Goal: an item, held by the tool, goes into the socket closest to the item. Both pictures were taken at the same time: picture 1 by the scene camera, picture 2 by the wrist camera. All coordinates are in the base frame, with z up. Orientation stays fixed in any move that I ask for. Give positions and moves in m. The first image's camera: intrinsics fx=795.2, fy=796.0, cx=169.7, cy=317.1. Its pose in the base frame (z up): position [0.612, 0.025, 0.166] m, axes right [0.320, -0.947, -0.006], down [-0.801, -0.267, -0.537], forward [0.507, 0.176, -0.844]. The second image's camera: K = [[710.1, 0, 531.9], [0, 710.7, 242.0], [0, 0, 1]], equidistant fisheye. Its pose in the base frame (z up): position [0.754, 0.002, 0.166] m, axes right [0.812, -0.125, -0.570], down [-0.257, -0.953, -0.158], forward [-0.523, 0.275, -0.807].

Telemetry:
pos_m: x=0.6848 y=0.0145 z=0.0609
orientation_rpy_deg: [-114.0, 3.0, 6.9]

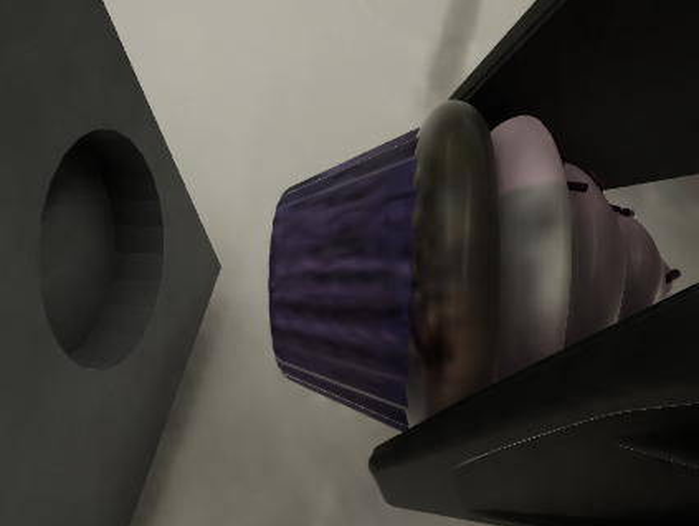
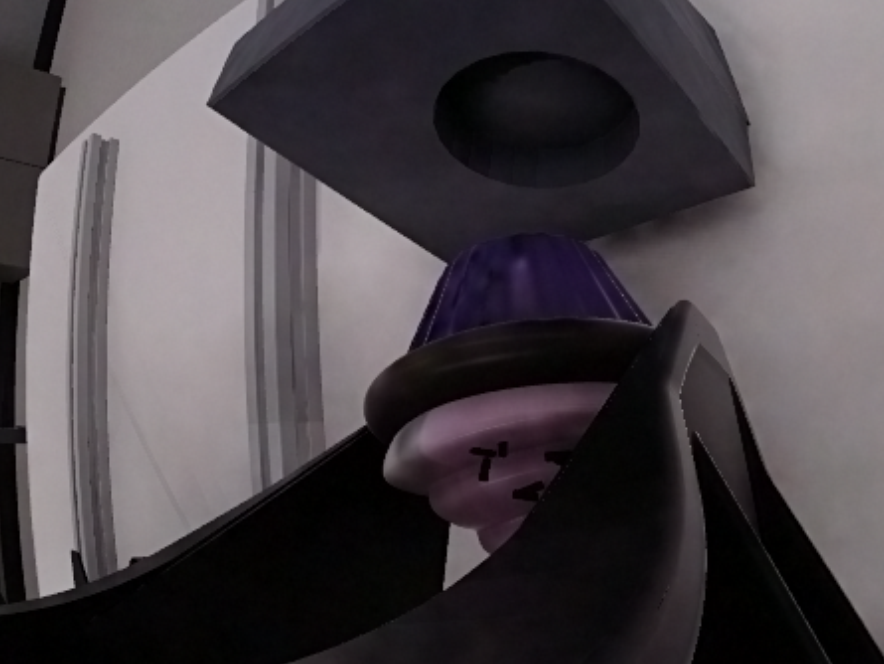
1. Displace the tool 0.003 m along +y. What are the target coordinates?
x=0.6848 y=0.0175 z=0.0609
